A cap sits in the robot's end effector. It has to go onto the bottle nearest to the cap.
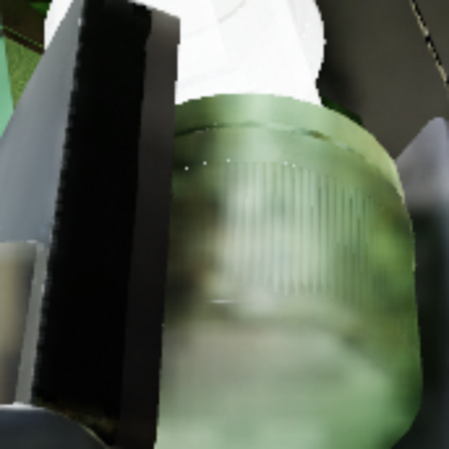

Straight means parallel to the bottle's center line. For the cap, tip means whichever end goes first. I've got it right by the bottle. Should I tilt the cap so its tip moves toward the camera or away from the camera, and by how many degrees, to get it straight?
Tip toward the camera, 3°
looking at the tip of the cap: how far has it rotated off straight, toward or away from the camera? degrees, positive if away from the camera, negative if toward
+3°
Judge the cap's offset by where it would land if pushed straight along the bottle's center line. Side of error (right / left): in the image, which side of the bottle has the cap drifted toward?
Right
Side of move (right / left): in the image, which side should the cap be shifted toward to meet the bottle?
Left
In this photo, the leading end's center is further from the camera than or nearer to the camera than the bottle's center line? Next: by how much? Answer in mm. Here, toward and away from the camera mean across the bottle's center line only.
Further, 2.1 mm
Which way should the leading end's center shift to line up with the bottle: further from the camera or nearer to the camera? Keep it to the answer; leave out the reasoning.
Nearer
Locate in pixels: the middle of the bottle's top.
(211, 147)
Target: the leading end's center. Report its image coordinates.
(248, 205)
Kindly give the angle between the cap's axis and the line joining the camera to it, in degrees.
47 deg
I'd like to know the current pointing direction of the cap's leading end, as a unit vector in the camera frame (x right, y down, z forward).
[-0.03, -0.71, 0.70]
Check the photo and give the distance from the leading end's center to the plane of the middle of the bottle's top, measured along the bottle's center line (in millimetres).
5.1 mm
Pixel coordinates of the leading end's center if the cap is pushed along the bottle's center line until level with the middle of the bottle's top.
(236, 159)
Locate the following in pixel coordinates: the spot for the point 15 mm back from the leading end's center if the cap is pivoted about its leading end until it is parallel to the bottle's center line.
(288, 355)
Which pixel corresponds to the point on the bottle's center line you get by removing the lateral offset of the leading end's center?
(222, 193)
